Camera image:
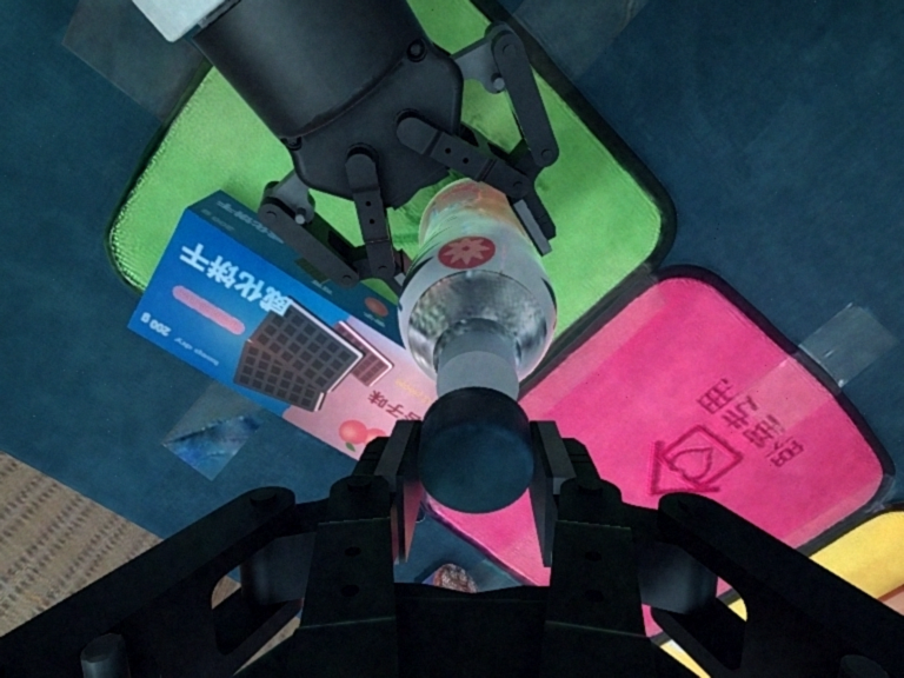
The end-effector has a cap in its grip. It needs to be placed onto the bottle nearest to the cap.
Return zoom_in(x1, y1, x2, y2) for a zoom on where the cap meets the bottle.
zoom_in(370, 310, 580, 520)
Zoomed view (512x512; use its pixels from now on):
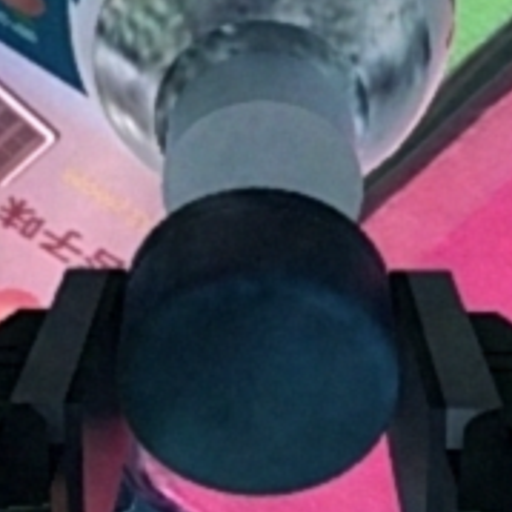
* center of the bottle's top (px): (262, 191)
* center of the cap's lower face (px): (257, 299)
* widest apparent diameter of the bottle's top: 201 px
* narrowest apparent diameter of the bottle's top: 173 px
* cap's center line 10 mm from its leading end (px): (257, 351)
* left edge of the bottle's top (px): (160, 191)
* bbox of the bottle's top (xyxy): [163, 101, 363, 275]
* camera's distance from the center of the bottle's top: 18.2 cm
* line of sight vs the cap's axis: 36°
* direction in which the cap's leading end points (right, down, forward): [0.05, -0.44, 0.90]
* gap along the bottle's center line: 22.4 mm
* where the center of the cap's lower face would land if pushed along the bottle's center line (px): (257, 201)
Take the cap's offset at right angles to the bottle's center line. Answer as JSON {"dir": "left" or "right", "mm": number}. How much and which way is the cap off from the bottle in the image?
{"dir": "left", "mm": 0.6}
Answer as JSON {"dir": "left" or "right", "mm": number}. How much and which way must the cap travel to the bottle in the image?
{"dir": "right", "mm": 0.6}
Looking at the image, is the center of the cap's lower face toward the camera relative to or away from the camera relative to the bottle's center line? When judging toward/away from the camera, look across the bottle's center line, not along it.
away
